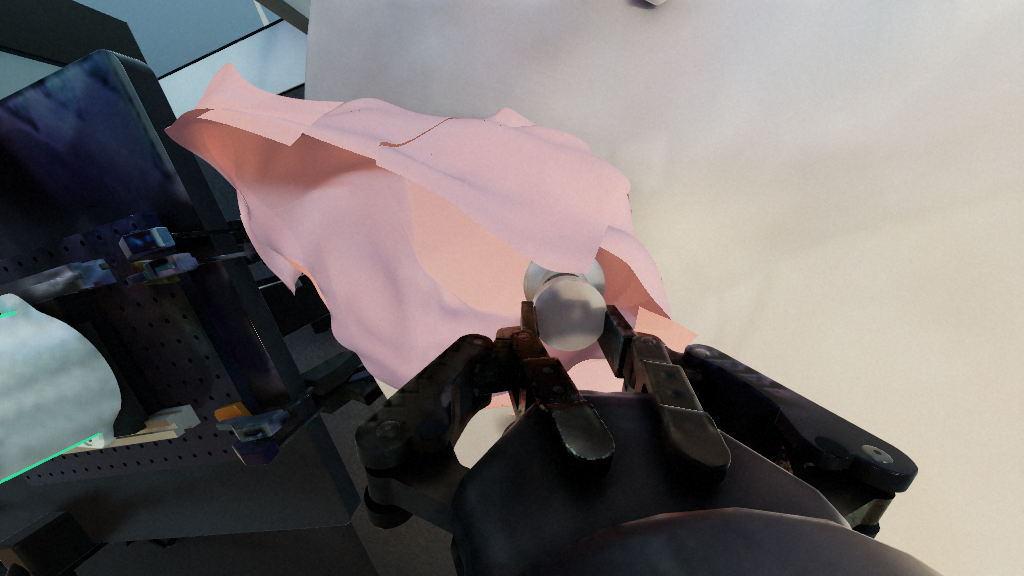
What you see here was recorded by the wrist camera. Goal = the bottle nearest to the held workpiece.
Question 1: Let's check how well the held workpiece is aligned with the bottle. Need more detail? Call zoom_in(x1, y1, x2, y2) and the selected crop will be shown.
zoom_in(500, 240, 620, 360)
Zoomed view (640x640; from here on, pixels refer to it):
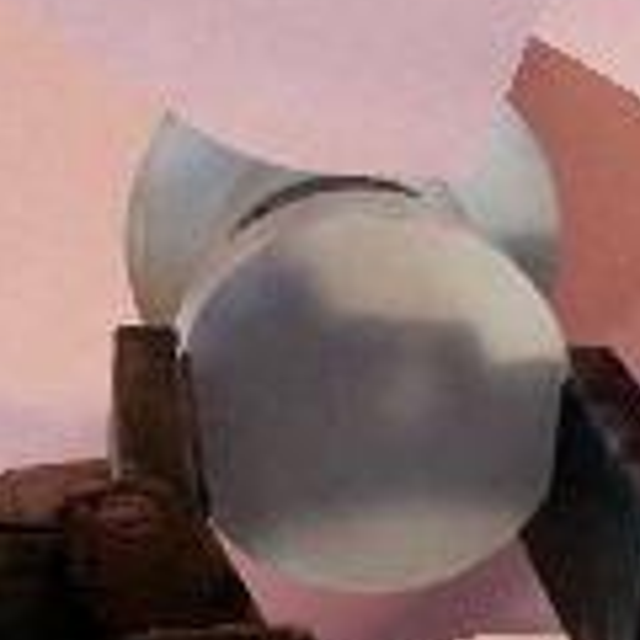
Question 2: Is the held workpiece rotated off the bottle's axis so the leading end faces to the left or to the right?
Left
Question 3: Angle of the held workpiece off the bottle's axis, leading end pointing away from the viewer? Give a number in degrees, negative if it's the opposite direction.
2
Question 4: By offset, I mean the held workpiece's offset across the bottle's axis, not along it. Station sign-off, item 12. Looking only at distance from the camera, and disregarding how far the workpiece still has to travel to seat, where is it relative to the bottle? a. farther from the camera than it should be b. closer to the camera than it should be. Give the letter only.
a
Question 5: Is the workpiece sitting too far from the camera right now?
Yes
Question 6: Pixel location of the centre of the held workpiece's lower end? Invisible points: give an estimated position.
(355, 373)
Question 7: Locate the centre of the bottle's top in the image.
(344, 306)
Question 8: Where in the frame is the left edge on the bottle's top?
(208, 321)
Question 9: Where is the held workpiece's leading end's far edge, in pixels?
(377, 546)
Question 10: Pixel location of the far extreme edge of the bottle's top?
(360, 433)
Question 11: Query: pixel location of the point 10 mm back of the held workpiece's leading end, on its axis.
(368, 403)
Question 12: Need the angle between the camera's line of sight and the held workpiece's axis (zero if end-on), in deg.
18°
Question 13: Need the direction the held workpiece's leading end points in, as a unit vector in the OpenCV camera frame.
[0.05, -0.22, 0.97]
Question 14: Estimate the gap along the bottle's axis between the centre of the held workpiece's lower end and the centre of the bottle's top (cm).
1.56 cm
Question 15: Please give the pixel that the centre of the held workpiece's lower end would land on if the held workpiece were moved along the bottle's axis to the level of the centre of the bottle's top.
(349, 327)
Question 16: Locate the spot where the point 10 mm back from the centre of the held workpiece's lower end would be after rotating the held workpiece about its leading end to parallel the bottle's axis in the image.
(360, 407)
